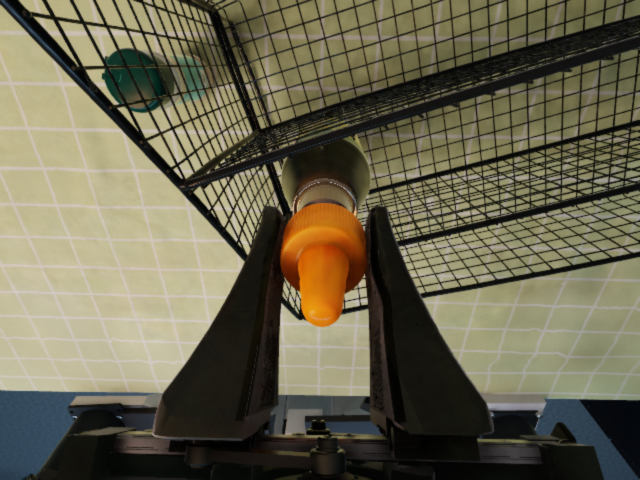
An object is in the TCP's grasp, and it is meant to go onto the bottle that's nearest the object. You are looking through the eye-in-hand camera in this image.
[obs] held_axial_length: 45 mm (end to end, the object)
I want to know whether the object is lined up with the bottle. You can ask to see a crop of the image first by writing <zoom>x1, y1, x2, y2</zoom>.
<zoom>210, 120, 430, 340</zoom>
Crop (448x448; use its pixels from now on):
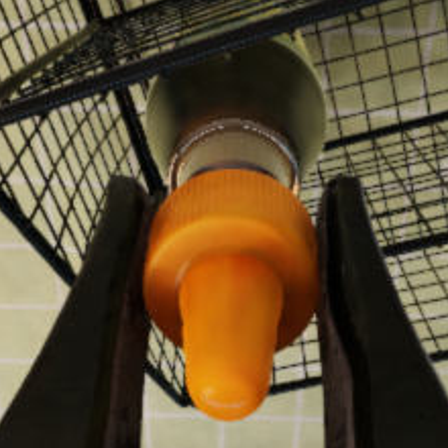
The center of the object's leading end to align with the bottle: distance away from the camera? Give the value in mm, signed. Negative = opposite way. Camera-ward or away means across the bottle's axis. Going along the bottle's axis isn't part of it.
1.9
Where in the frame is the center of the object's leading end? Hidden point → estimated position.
(232, 244)
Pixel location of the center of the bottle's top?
(233, 190)
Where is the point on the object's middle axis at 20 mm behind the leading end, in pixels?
(230, 301)
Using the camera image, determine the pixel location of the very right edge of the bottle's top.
(289, 191)
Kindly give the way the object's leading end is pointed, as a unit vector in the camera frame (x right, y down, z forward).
[0.03, -0.48, 0.88]
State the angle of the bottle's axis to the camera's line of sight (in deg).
23
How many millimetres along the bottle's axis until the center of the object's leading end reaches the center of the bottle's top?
31.3 mm
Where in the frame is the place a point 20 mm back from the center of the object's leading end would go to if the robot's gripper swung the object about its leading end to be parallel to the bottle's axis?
(231, 299)
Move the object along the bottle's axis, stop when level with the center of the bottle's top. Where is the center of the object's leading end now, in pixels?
(234, 182)
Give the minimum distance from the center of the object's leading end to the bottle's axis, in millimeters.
2.0
